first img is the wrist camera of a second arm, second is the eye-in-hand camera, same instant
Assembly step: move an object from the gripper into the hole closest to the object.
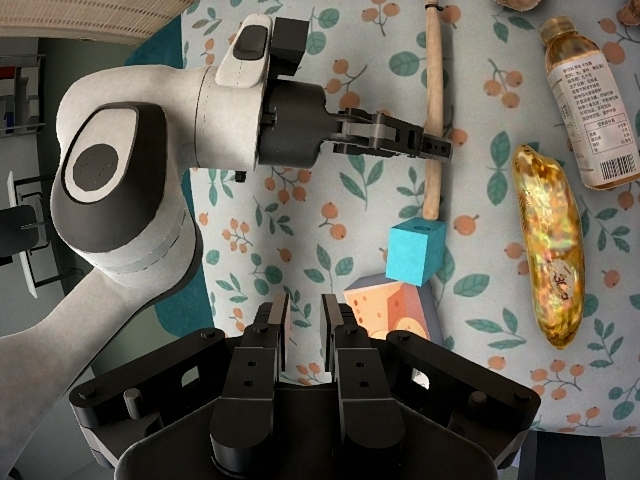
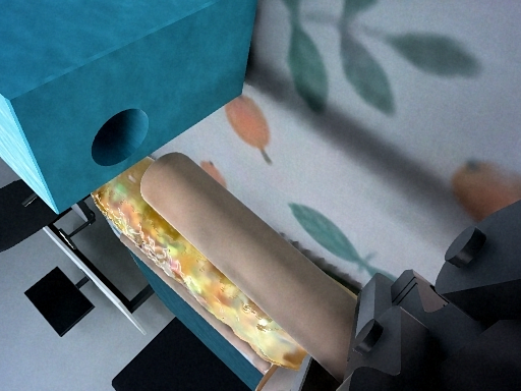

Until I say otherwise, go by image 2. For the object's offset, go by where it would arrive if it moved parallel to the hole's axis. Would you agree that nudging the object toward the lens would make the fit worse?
No

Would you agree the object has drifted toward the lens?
No

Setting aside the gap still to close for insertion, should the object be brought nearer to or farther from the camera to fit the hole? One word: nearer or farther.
nearer
